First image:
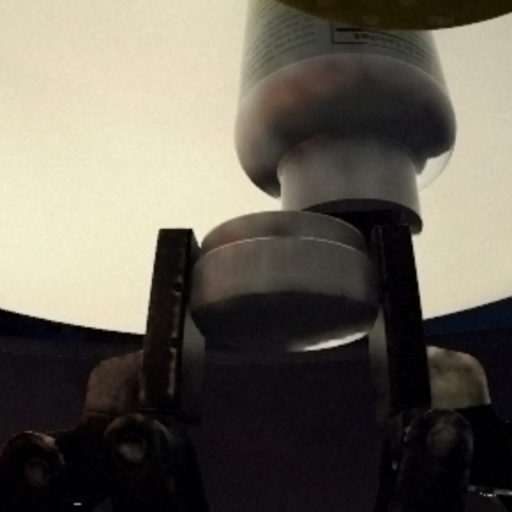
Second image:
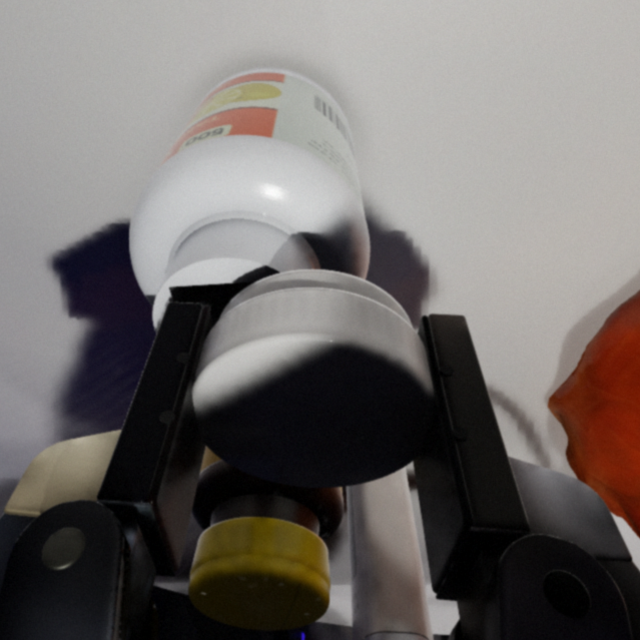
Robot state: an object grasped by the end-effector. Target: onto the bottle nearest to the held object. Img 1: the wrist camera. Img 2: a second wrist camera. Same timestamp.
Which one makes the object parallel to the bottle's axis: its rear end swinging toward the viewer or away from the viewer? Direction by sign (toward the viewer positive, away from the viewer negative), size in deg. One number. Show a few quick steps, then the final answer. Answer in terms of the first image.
If it were straight, the object would be seen about 67° from end-on
It's seen about 63° from end-on
Its rear end leans 67 - 63 = 4° toward the viewer, so its leading end points away from the viewer
Answer: -4
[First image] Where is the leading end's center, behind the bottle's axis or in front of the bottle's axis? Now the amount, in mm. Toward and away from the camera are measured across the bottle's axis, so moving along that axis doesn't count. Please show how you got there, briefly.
The first image: leading end at (283, 253), bottle at (352, 233)
The second image: leading end at (313, 348), bottle at (234, 327)
Let g be the gap along the axis, d the offset away from the first image's camera, and s the offset to the right in the first image
s ≈ -15.2 mm
In the first image it looks 3.5 mm out along the axis: 0.9 g + 0.43 d + 0.03 s = 3.5
In the second image it looks 0.8 mm out along the axis: 0.66 g - 0.73 d + 0.19 s = 0.8
Solving: g = 4.8 mm, d = -0.8 mm
Answer: 0.8 mm in front
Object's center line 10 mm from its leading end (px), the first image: (284, 296)
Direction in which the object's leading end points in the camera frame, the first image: [-0.03, -0.82, 0.57]
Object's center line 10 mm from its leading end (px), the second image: (311, 391)
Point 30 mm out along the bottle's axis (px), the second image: (207, 462)
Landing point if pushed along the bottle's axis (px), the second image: (313, 331)
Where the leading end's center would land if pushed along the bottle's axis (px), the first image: (283, 233)
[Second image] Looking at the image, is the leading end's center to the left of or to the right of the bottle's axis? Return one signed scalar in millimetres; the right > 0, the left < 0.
15.2
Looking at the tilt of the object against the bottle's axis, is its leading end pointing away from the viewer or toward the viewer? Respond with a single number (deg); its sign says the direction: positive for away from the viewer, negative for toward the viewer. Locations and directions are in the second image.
-3
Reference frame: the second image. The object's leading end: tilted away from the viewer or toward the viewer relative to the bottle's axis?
Toward
